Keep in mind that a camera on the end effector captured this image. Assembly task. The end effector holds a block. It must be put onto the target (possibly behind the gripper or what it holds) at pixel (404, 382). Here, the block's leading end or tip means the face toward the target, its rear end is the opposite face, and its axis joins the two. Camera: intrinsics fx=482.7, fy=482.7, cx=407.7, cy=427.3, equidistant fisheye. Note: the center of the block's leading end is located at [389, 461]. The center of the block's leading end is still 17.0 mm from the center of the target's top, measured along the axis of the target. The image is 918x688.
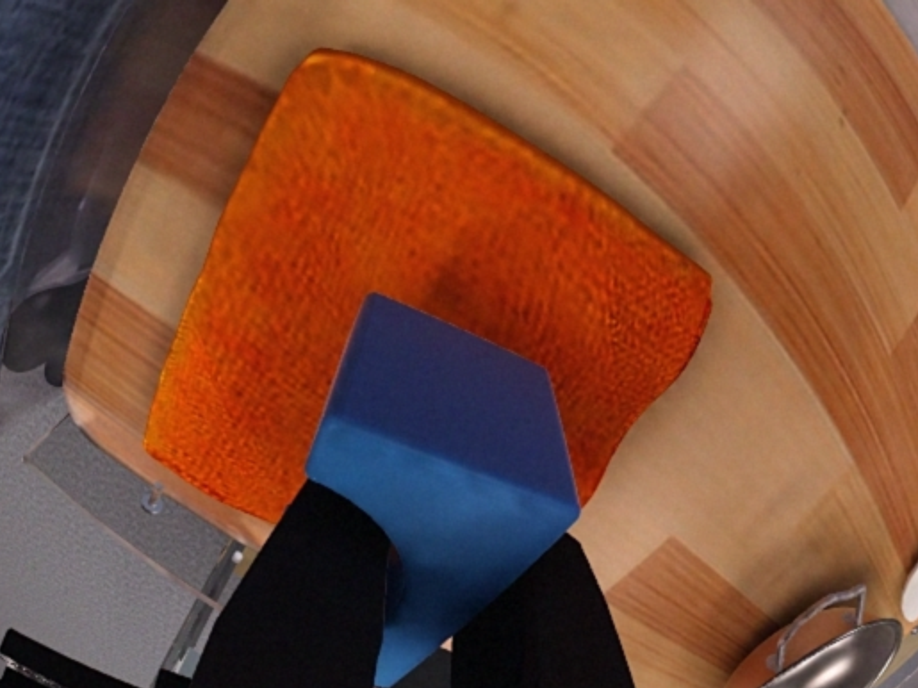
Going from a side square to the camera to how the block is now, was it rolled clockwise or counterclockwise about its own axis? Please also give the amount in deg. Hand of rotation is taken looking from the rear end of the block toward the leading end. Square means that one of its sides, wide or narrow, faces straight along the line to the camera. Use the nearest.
15° clockwise
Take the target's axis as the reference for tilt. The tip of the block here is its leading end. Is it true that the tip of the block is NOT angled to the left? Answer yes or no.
no
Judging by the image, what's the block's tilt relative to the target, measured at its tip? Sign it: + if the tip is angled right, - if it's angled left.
-3°
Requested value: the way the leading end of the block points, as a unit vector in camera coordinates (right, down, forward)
[0.08, -0.63, 0.78]
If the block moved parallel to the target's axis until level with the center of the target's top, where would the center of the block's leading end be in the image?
[398, 420]
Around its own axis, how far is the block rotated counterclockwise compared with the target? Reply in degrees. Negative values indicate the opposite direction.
4
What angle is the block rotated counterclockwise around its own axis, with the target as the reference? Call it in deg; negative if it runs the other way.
4
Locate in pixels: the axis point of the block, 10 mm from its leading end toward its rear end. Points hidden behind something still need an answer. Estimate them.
[382, 502]
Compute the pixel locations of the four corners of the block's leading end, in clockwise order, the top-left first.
[368, 286], [552, 367], [402, 567], [275, 525]
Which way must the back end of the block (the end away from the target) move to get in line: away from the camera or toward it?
Toward it
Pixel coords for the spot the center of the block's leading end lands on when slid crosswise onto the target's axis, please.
[395, 418]
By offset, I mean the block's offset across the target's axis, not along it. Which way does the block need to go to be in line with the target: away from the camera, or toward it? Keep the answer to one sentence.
It needs to go toward the camera.
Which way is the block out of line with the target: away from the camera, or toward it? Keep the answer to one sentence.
It is out of line away from the camera.
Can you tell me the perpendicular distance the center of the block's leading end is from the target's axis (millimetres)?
9
